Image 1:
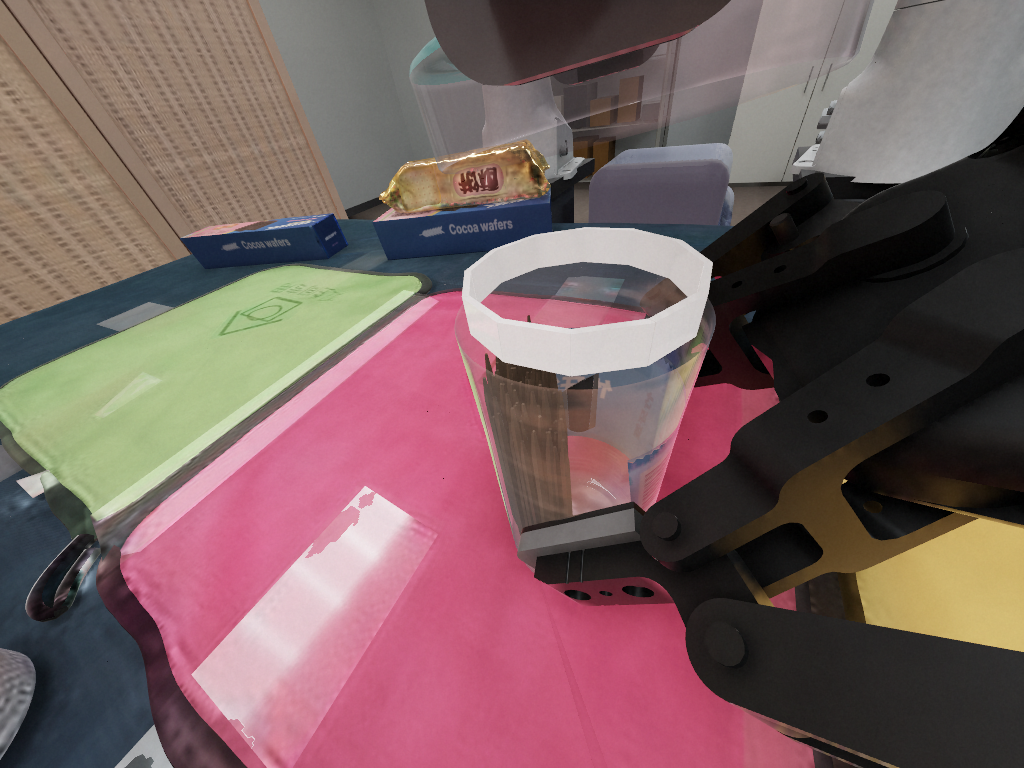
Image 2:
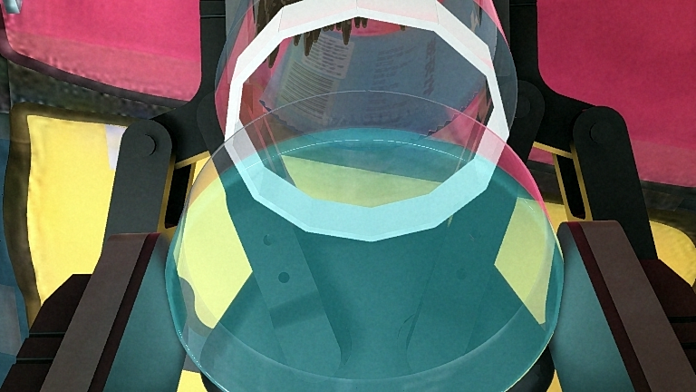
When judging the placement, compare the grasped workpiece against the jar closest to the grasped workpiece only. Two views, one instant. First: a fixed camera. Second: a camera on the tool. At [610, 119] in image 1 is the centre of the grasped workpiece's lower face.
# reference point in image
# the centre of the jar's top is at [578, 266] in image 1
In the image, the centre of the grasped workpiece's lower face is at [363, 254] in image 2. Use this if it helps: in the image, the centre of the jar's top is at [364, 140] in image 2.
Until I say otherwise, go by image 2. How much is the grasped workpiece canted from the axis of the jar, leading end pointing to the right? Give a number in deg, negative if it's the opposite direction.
-1
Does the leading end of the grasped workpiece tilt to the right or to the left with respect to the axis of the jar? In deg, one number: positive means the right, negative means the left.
-1
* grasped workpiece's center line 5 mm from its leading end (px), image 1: [608, 76]
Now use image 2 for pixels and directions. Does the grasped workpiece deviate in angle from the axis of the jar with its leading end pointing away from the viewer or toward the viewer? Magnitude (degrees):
away, 7°
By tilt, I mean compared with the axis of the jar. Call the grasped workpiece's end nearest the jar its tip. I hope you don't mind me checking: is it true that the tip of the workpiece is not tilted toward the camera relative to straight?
Yes
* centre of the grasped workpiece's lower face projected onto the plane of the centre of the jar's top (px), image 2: [364, 162]
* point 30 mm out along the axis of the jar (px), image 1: [580, 60]
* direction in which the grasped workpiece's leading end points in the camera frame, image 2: [0.01, -0.55, 0.84]
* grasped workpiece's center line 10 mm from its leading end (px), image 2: [364, 299]
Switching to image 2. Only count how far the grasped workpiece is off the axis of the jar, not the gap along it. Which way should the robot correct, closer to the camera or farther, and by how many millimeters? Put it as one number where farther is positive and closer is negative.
-4.7 mm
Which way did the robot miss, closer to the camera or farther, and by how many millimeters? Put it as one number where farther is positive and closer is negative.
+4.7 mm
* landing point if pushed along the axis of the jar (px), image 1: [602, 265]
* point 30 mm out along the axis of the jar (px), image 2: [364, 267]
